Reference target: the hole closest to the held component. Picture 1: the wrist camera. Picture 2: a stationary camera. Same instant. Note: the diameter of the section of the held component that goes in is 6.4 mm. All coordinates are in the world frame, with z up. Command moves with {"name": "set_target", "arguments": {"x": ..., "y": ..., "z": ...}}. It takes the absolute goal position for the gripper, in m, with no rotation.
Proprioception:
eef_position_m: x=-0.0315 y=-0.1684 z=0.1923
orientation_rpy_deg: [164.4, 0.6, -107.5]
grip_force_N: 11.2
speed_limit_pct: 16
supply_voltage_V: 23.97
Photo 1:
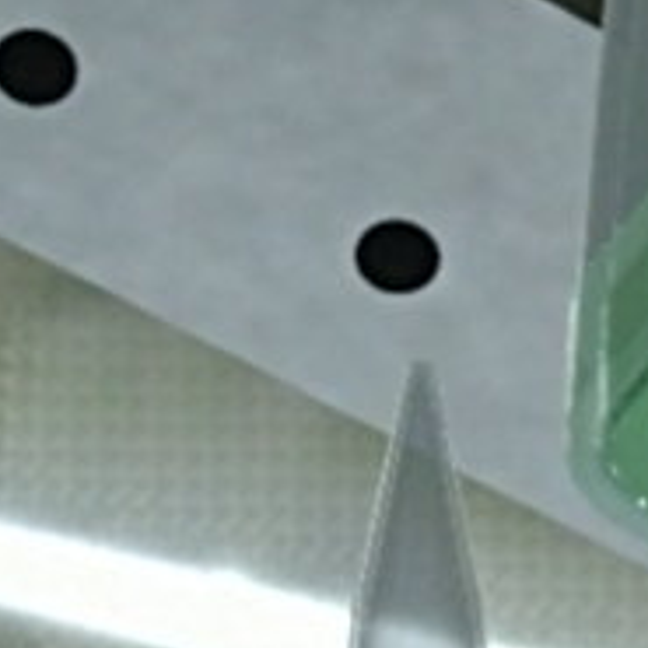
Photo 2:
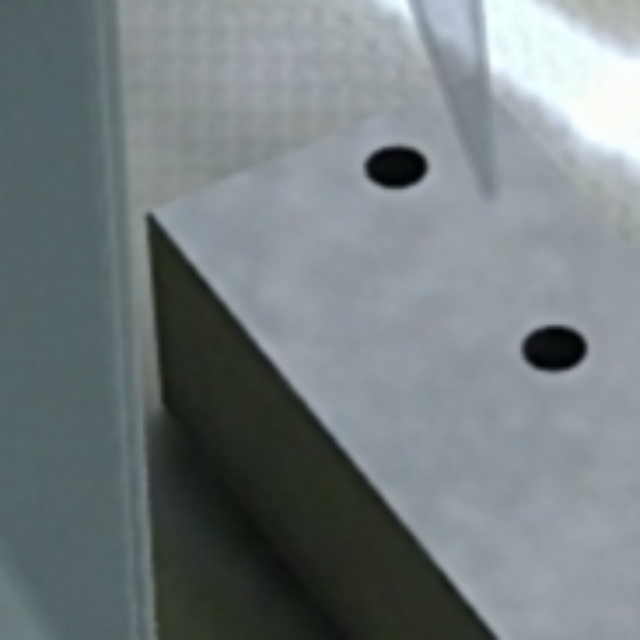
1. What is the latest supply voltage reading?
23.97 V
